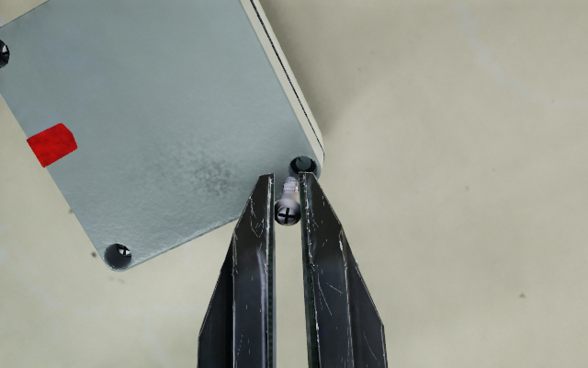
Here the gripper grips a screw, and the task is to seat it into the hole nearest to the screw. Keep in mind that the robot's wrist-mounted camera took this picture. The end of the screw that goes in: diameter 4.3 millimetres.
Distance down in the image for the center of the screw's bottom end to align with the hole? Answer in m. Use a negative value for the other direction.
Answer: -0.0032
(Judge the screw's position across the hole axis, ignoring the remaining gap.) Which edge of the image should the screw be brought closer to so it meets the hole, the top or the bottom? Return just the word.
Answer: top
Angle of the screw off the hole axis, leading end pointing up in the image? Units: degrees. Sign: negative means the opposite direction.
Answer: 4.7
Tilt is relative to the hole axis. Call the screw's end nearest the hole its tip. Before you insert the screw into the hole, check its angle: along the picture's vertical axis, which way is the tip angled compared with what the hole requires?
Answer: Up
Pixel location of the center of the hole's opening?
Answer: (302, 170)
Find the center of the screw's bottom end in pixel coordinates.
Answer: (291, 182)
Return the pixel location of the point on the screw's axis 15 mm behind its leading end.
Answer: (288, 202)
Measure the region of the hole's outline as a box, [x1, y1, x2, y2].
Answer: [288, 156, 316, 184]
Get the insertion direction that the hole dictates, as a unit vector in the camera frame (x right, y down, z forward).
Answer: [0.04, -0.26, 0.96]
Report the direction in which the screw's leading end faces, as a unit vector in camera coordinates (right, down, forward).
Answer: [0.04, -0.34, 0.94]
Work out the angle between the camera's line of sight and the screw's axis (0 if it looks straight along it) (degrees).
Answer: 19.9
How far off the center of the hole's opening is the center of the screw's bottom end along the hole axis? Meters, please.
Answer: Can't tell exactly from nearly end-on: about 0.0000 to 0.0110 m. A look from the side would help.
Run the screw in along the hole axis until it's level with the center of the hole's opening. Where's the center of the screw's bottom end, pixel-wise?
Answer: (291, 180)
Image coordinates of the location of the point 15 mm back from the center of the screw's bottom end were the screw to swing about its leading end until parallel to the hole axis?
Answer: (288, 197)
